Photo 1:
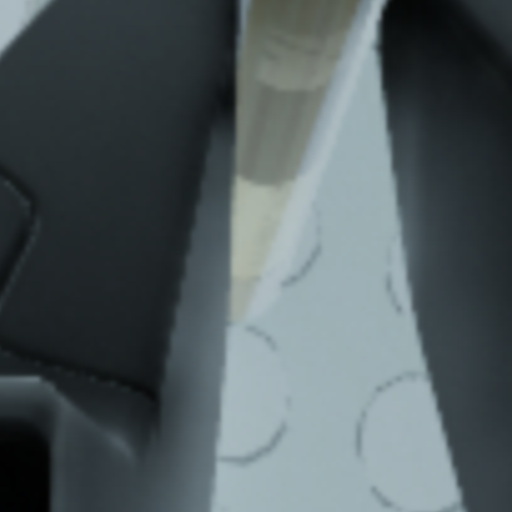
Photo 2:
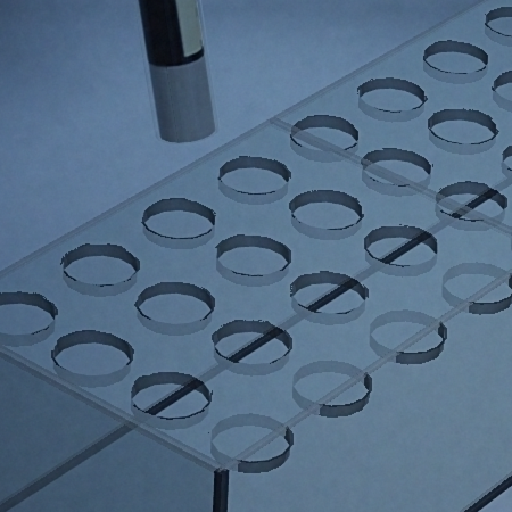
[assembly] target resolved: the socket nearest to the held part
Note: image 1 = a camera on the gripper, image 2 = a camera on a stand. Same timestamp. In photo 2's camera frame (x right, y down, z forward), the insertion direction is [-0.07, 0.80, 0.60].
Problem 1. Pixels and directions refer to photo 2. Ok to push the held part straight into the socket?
Not yet. Swing the held part's back end 9.4 degrees to the right and 8.9 degrees nearer to the camera, pivoting on its leading end. Move the held part 0.0014 m to the left and 0.0044 m further from the camera. Then push it straight in.
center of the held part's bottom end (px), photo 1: (230, 260)
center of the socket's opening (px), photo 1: (261, 222)
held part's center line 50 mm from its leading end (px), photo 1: (276, 77)
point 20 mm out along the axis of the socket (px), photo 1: (265, 220)
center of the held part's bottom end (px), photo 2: (187, 131)
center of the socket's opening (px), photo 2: (175, 303)
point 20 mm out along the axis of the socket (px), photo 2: (176, 193)
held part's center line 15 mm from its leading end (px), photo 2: (172, 35)
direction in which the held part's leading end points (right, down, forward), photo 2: [0.10, 0.87, 0.48]
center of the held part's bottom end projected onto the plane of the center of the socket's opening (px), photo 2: (183, 319)
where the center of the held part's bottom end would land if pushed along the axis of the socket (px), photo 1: (229, 258)
